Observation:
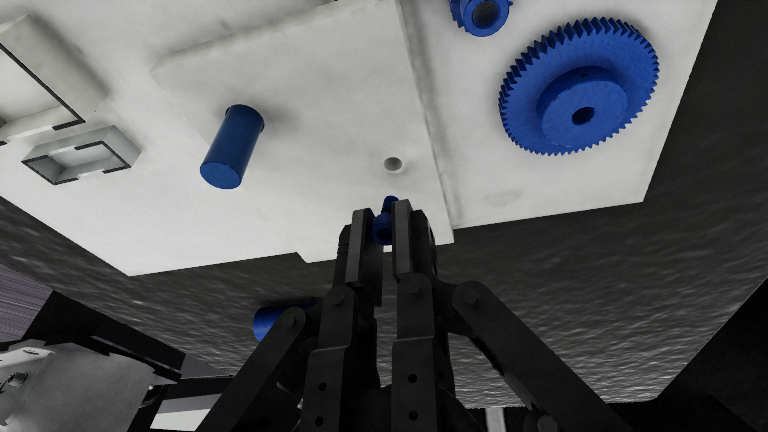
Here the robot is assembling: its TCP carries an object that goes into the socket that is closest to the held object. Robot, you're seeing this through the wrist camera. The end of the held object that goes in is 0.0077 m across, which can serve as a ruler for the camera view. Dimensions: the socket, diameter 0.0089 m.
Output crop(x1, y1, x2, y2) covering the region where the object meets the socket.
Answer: crop(330, 130, 480, 280)
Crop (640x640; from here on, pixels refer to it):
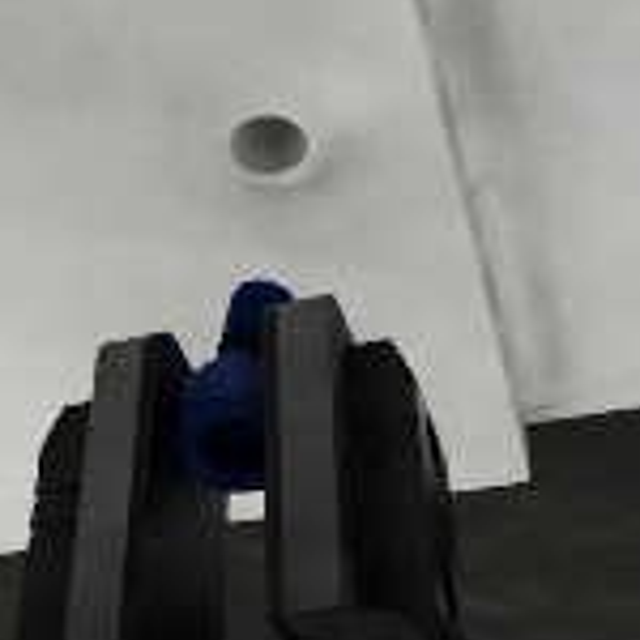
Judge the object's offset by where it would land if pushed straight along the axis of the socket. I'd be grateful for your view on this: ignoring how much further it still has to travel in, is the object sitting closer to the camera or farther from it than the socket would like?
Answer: farther
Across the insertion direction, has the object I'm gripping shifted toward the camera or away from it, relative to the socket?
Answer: It has shifted away from the camera.
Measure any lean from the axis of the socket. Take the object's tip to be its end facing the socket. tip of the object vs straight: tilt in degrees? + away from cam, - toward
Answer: +17°
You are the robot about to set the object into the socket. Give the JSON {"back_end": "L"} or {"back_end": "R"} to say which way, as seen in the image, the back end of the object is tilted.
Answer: {"back_end": "L"}
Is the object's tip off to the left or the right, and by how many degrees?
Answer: The right, 6°
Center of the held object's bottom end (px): [264, 306]
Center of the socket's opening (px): [268, 146]
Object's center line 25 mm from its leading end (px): [235, 437]
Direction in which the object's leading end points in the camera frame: [0.13, -0.55, 0.83]
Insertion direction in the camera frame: [0.03, -0.77, 0.63]
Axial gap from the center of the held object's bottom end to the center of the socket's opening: 20 mm
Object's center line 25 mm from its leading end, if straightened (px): [260, 491]
